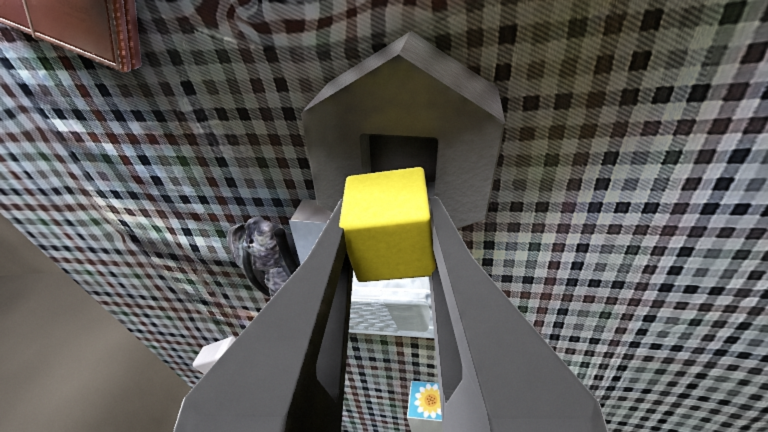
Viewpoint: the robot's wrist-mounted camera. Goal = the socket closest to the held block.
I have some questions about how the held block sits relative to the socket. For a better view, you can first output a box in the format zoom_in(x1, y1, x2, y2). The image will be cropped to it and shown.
zoom_in(300, 110, 480, 290)
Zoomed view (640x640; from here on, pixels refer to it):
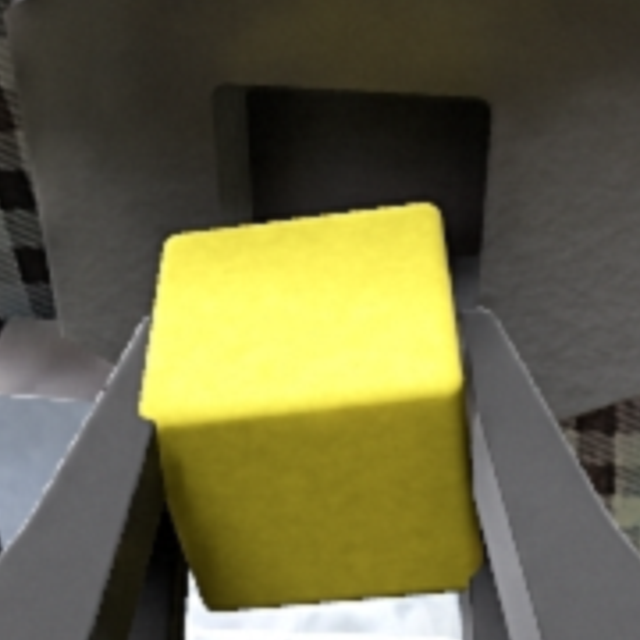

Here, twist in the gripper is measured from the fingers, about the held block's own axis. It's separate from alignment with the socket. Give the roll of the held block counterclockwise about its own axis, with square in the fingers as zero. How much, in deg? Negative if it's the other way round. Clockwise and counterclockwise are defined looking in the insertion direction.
8

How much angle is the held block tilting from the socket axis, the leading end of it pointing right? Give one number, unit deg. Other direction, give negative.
-9

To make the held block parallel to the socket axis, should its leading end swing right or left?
right

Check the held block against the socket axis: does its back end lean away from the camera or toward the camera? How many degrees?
away, 1 deg

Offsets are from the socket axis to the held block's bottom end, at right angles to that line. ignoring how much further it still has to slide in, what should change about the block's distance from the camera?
make it closer

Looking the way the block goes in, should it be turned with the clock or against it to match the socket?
With it

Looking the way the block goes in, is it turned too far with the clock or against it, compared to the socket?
Against it

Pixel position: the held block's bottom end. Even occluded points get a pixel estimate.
(320, 320)

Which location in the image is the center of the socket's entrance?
(349, 212)

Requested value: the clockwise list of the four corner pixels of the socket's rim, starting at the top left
(210, 82), (493, 98), (475, 330), (227, 310)

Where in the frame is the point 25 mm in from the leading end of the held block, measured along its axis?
(318, 496)

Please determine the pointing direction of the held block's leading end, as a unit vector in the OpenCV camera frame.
[0.02, -0.66, 0.75]

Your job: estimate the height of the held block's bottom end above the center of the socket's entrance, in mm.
18.3 mm

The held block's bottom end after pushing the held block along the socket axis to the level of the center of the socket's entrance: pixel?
(346, 228)

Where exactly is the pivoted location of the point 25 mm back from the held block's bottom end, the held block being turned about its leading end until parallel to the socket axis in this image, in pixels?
(274, 483)

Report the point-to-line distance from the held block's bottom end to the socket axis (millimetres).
2.2 mm
